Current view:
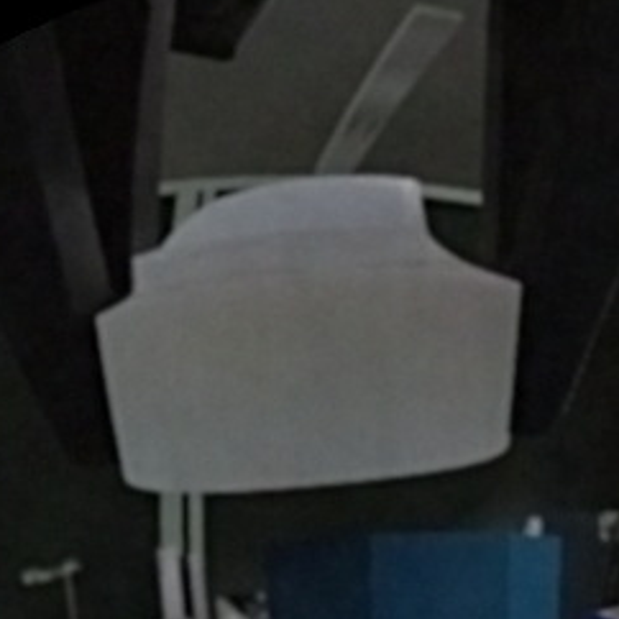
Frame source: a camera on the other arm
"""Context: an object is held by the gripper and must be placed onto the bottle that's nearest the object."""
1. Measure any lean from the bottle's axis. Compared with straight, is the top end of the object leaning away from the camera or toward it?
Toward
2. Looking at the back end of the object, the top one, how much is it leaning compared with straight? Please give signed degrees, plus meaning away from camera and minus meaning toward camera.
-20°
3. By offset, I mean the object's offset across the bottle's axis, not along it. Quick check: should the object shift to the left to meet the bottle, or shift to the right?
It should shift to the right.
